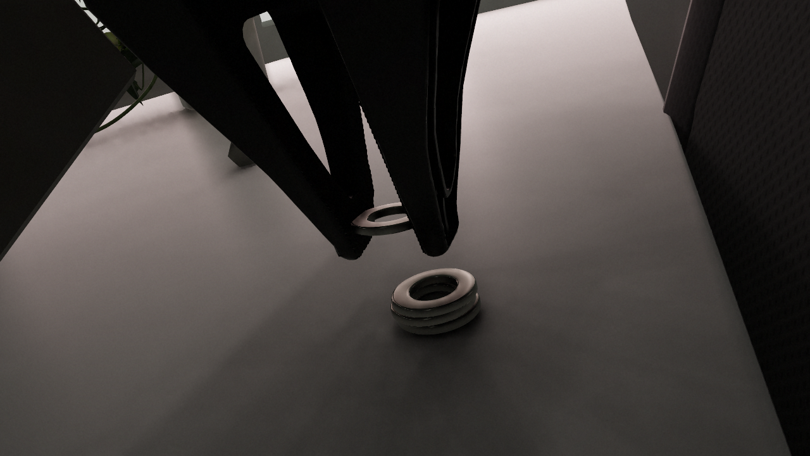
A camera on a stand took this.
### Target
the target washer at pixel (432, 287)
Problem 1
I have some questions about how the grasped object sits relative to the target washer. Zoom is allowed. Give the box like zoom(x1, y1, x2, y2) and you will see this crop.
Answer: zoom(270, 90, 530, 350)
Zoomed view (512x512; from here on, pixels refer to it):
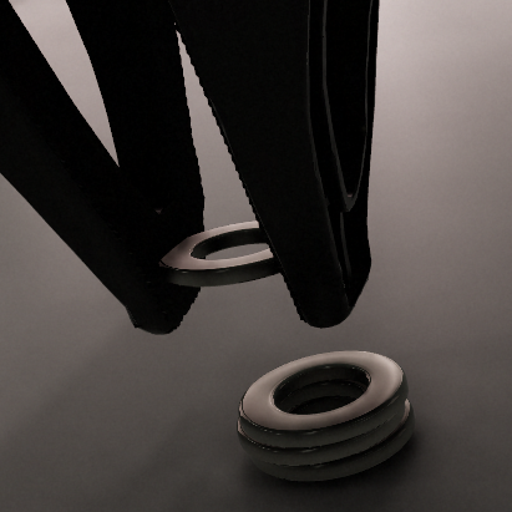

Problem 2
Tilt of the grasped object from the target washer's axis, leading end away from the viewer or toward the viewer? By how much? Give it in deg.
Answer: 3° toward

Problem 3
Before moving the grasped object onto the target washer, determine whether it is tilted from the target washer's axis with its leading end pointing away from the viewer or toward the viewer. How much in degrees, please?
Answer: 3° toward

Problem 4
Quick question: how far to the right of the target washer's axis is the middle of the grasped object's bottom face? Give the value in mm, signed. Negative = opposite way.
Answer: -6

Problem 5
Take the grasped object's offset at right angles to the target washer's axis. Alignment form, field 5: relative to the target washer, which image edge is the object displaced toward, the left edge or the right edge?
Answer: Left edge

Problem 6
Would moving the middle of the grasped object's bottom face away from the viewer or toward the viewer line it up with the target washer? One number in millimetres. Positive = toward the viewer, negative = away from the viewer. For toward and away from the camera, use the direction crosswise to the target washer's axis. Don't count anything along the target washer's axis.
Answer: 12

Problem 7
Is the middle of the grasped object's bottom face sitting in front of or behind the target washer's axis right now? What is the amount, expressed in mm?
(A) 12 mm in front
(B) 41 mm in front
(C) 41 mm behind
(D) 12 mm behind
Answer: D

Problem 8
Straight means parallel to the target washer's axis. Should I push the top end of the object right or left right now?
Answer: Left

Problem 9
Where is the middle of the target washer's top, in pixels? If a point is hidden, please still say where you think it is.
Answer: (320, 388)

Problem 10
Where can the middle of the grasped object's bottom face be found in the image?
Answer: (239, 258)

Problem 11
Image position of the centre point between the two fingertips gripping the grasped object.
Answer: (255, 302)

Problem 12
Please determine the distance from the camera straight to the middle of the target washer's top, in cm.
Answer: 13.0 cm

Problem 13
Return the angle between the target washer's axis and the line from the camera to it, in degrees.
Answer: 63

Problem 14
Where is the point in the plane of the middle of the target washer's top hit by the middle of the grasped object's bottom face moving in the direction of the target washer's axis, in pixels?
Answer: (264, 356)

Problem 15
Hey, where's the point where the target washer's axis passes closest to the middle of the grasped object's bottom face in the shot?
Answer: (295, 282)
